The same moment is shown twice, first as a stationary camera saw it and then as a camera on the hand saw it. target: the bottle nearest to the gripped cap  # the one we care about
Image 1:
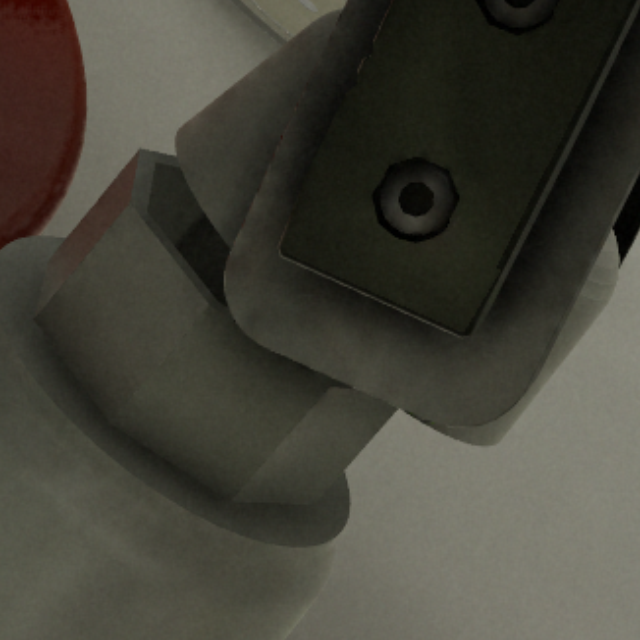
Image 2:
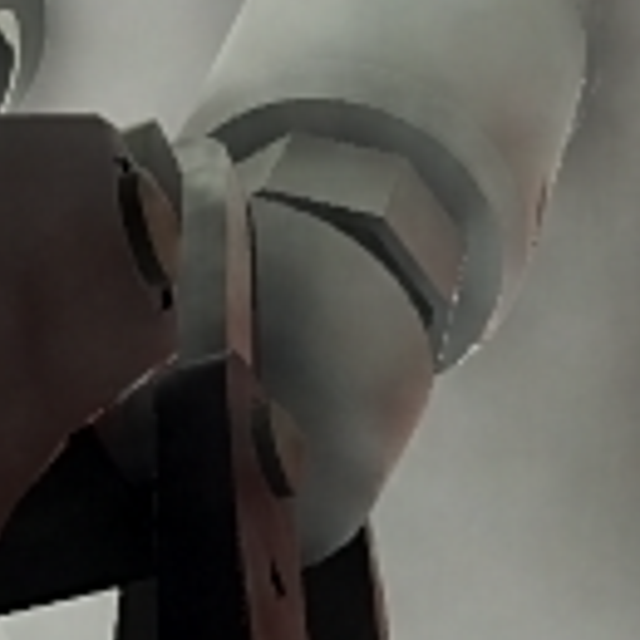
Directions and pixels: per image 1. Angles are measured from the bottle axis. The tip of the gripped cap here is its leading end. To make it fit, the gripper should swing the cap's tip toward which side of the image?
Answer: Right
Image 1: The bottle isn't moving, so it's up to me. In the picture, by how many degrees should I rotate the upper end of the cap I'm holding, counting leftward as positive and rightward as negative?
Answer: 4°
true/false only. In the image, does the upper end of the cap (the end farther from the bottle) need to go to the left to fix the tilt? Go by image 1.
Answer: true
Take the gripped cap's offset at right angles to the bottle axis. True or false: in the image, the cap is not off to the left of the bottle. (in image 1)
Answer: True
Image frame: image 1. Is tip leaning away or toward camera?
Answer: toward
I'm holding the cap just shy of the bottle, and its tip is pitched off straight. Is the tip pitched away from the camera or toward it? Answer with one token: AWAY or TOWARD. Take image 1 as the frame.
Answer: TOWARD
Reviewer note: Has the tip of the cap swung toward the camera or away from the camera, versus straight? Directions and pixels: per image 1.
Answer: The tip has swung 4° toward the camera.
